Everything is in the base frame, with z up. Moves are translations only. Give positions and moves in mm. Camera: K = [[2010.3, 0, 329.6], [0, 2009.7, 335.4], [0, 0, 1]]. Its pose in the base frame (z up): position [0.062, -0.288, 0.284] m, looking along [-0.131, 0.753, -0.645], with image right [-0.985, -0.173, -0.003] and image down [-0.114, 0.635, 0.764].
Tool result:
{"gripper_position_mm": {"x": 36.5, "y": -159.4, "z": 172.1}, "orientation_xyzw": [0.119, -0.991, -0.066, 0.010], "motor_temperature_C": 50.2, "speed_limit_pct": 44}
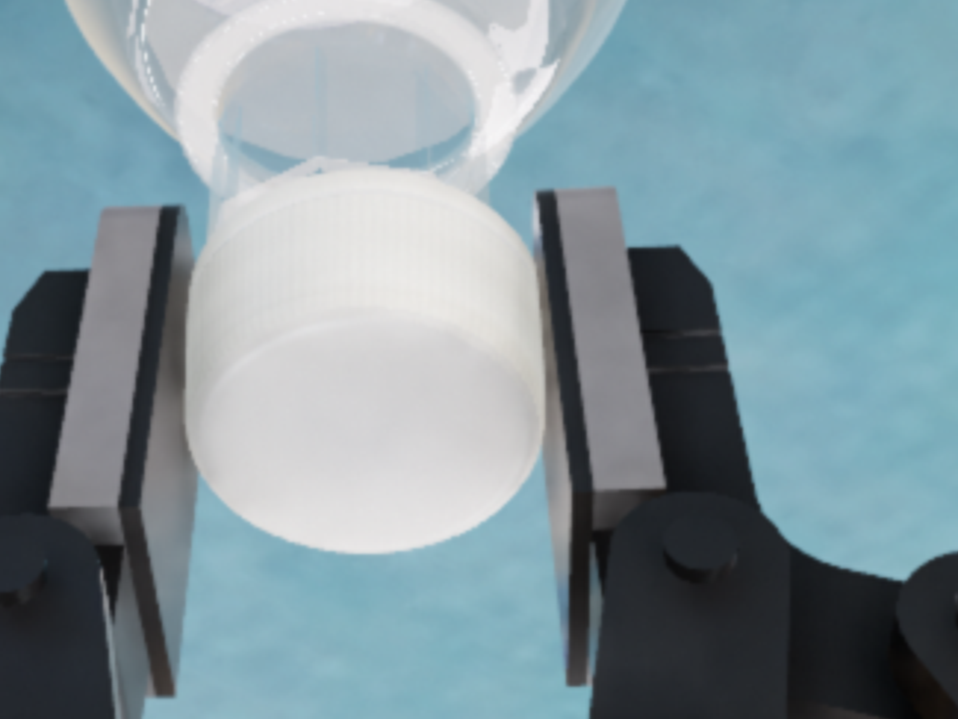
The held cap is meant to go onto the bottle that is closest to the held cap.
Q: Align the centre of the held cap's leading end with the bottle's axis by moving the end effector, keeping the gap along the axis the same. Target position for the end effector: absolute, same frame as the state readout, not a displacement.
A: {"x": 38.5, "y": -161.7, "z": 172.1}

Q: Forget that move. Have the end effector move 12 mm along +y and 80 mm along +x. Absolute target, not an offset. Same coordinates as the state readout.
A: {"x": 116.5, "y": -147.4, "z": 172.1}

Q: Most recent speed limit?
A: 44%
